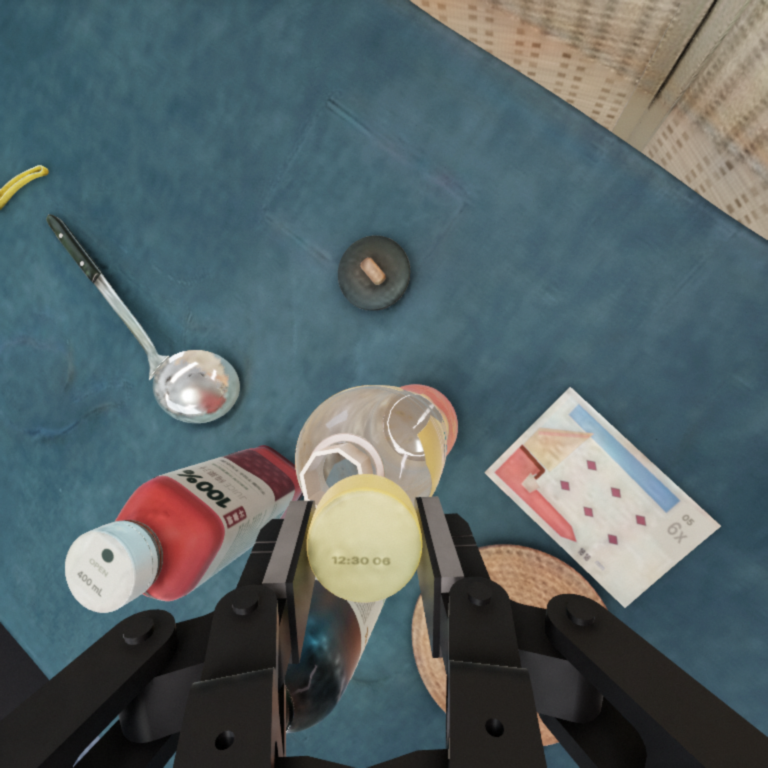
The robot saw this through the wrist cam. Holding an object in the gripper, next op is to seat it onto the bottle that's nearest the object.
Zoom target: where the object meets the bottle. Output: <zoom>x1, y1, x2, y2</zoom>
<zoom>260, 360, 540, 640</zoom>
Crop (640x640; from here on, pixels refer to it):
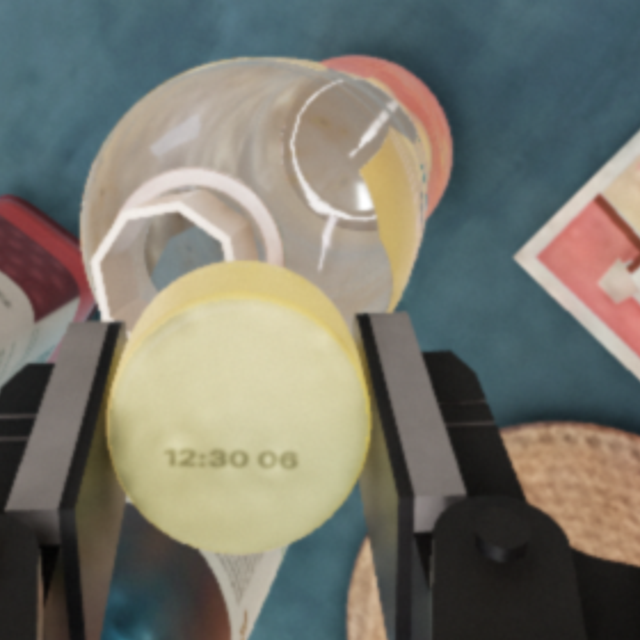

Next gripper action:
Tilt the object's rear end 14° to the left, pivoting on its leading end. Move the object 0.0186 m to the left and 0.0059 m toward the top of the picture. Then guide it straight on.
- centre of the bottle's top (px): [164, 280]
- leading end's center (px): [241, 375]
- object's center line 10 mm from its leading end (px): [240, 404]
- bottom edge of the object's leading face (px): [241, 491]
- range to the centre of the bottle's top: 16.5 cm
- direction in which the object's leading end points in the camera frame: [-0.03, -0.03, 1.00]
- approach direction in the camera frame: [0.21, -0.01, 0.98]
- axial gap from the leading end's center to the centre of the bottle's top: 0.0242 m
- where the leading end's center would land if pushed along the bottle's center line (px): [281, 325]
